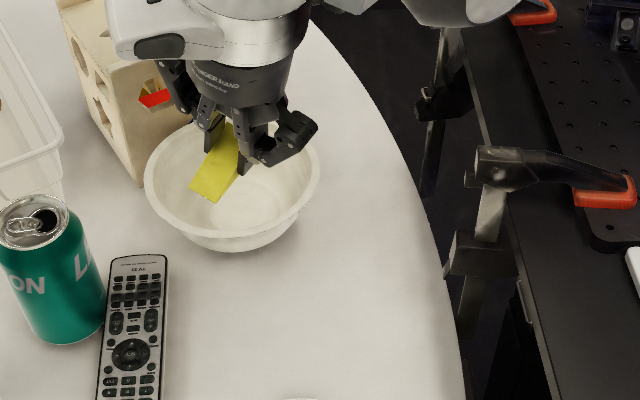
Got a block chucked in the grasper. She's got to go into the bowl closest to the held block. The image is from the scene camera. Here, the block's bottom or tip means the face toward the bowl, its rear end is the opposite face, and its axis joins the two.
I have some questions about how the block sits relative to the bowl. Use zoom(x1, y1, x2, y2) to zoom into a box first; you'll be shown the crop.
zoom(100, 40, 400, 340)
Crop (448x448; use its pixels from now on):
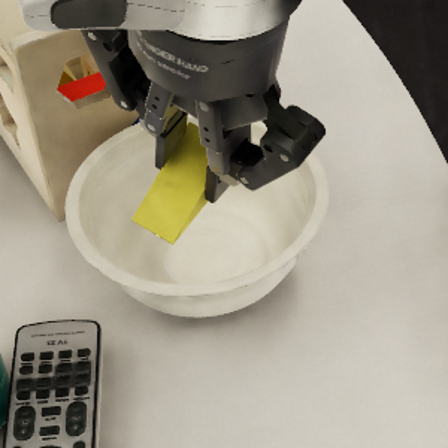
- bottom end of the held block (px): (184, 194)
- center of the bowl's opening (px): (198, 195)
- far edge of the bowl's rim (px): (187, 118)
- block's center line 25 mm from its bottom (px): (177, 171)
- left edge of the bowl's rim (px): (79, 211)
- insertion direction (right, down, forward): [0.02, 0.69, 0.73]
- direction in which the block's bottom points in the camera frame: [0.03, 0.48, 0.88]
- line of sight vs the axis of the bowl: 46 degrees
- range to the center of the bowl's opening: 70.7 cm
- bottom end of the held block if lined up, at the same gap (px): (196, 181)
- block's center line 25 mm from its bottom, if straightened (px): (179, 162)
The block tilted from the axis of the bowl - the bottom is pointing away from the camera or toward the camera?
away
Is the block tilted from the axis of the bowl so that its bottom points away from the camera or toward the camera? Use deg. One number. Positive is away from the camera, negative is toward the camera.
15
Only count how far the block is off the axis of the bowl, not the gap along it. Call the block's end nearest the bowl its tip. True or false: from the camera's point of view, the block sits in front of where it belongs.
True
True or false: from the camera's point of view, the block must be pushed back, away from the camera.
True
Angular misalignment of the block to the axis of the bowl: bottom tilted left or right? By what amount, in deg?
right, 3 degrees
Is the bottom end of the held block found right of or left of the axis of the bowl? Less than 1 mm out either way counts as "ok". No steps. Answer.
left
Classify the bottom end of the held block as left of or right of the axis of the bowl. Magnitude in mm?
left, 8.1 mm
